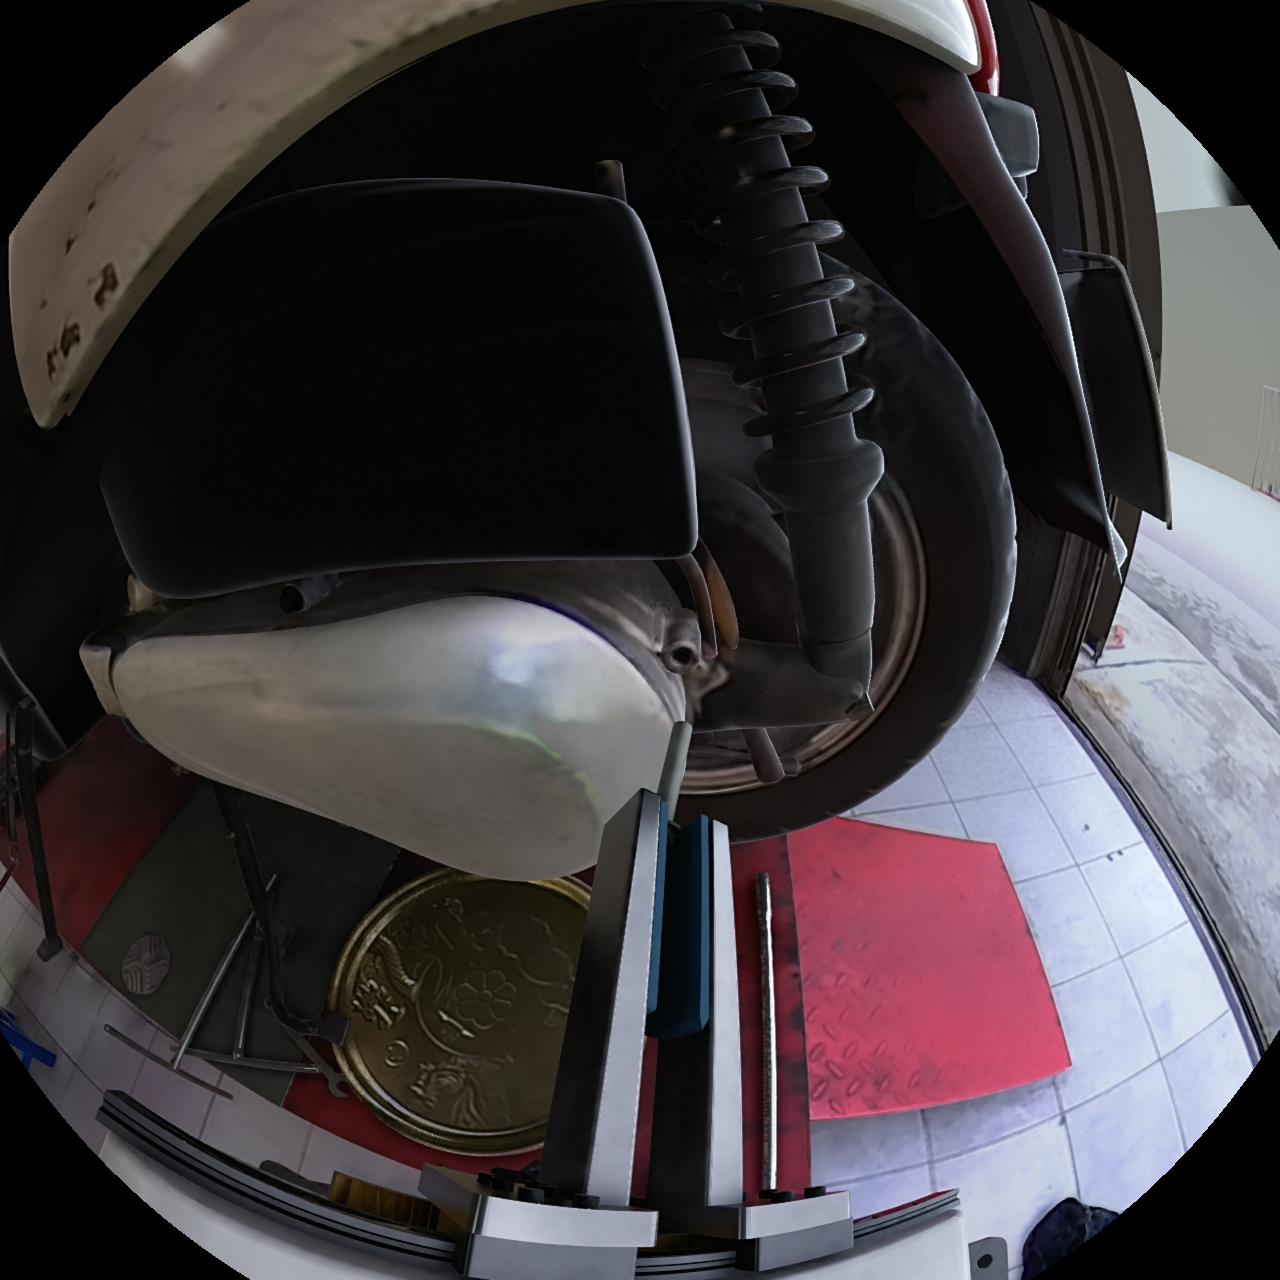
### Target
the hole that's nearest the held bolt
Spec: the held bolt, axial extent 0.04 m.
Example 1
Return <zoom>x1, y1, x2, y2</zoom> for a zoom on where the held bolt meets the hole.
<zoom>560, 610, 800, 850</zoom>
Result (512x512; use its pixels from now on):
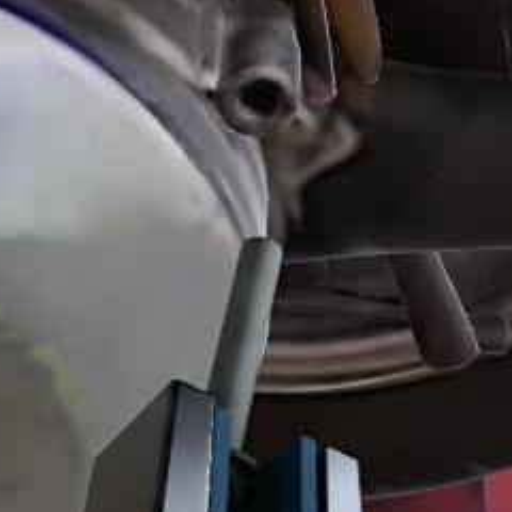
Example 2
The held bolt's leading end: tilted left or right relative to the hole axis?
Right
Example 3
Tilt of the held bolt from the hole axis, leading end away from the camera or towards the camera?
Towards
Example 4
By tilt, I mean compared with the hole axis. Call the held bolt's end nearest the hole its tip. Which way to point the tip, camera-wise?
Away from the camera.
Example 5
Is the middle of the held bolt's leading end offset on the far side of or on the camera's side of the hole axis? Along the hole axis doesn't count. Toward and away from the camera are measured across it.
Camera's side
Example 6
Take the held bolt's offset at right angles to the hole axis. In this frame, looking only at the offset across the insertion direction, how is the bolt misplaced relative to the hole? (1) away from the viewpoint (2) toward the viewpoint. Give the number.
2
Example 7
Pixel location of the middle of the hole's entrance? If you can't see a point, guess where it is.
(257, 102)
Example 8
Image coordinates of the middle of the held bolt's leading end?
(262, 247)
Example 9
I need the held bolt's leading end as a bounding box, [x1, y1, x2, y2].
[241, 234, 283, 259]
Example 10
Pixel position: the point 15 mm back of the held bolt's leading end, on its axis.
(242, 336)
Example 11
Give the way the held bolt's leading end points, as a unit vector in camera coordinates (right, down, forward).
[0.22, -0.69, 0.69]
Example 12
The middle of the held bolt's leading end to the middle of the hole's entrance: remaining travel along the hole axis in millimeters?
40.8 mm
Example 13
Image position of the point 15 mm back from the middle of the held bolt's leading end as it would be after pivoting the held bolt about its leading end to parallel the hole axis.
(257, 321)
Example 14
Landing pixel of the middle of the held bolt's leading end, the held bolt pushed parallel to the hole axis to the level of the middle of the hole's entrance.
(270, 91)
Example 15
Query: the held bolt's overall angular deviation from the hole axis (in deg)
15
